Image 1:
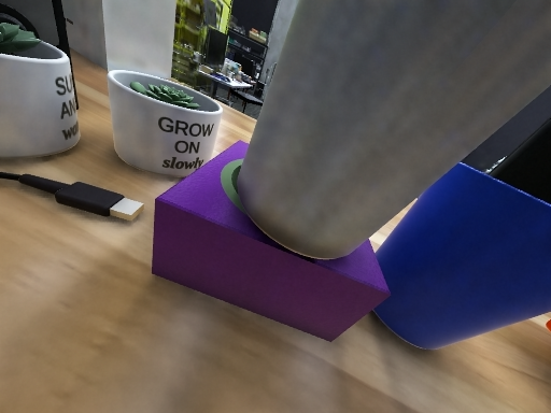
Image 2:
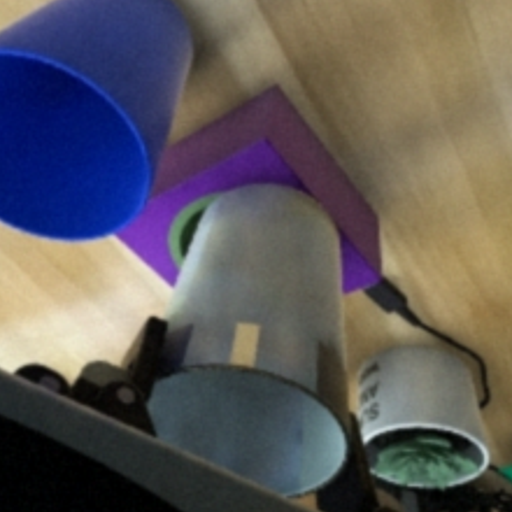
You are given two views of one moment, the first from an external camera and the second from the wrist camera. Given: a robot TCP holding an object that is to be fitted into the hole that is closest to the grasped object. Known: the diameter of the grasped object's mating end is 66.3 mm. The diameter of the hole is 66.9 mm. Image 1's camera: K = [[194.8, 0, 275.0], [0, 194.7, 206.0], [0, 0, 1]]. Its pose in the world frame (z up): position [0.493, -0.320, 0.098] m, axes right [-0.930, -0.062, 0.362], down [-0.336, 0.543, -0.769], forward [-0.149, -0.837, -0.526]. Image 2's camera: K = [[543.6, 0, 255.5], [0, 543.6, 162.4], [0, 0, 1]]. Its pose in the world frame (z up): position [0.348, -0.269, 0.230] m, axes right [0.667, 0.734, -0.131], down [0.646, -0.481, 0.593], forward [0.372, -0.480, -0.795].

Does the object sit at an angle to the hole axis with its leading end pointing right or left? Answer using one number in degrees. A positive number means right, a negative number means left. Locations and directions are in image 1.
-4
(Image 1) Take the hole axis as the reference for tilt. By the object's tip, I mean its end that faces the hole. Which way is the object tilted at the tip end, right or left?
Left
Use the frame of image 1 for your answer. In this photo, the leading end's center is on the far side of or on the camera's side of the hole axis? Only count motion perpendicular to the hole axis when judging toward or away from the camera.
Camera's side
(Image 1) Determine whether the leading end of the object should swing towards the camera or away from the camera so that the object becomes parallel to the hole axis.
Towards
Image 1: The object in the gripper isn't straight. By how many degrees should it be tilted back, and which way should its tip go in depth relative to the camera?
3°, tip toward the camera
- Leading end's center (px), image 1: (297, 206)
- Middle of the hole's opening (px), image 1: (288, 191)
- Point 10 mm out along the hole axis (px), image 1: (295, 177)
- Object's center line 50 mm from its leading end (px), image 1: (365, 106)
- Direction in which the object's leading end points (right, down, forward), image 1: [-0.41, 0.71, 0.57]
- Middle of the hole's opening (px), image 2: (247, 253)
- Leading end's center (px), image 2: (268, 238)
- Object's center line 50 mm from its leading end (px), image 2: (255, 321)
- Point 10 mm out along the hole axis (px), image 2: (244, 268)
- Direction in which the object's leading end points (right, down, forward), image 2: [0.12, -0.52, 0.85]
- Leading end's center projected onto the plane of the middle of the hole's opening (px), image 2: (269, 233)
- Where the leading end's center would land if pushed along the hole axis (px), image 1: (294, 211)
